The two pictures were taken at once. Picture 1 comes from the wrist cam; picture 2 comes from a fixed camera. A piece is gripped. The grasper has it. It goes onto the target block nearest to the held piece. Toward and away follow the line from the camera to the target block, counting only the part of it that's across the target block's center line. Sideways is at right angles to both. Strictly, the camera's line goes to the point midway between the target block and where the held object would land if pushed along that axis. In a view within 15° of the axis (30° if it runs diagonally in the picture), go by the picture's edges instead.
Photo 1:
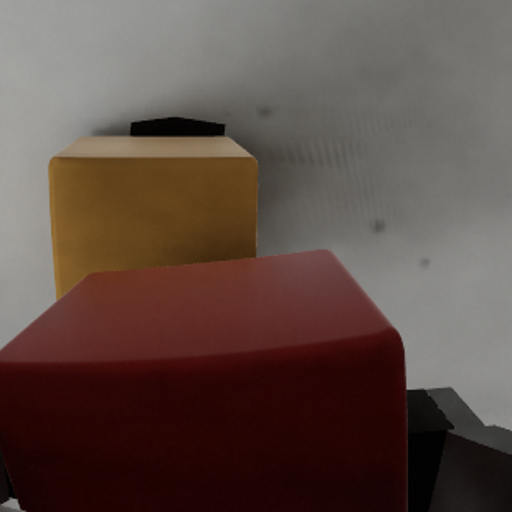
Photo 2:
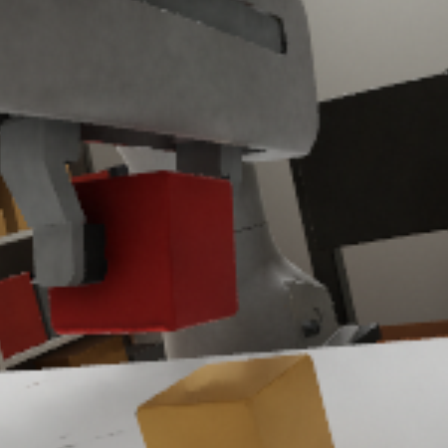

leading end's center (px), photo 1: (223, 376)
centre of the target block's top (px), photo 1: (154, 261)
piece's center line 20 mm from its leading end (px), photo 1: (219, 427)
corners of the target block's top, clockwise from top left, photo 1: (46, 157), (259, 157), (255, 348), (60, 352)
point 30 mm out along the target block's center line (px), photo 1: (155, 318)
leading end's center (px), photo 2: (147, 324)
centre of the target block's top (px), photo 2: (223, 379)
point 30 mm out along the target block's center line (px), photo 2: (201, 293)
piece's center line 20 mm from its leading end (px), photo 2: (143, 264)
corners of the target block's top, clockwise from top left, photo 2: (131, 408), (205, 363), (313, 351), (248, 400)
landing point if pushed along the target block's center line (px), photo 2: (167, 395)
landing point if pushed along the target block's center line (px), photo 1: (210, 322)
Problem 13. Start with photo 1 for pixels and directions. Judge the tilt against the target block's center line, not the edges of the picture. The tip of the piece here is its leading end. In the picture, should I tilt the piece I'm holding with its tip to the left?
Yes
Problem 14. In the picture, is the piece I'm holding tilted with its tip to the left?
No
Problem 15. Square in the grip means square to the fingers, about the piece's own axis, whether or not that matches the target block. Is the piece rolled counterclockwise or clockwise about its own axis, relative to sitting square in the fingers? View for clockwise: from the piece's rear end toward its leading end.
counterclockwise
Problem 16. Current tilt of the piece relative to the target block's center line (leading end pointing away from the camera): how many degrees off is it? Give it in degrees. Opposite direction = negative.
7
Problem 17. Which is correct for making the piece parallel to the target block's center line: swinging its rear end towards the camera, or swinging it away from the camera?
away
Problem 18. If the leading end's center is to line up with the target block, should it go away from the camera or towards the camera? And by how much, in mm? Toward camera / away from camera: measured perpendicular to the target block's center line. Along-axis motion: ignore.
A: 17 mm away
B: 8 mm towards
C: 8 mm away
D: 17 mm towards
D
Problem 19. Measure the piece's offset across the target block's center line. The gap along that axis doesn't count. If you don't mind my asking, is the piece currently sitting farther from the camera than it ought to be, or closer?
farther
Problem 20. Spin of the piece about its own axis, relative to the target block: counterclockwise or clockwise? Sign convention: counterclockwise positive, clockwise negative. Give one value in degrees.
7
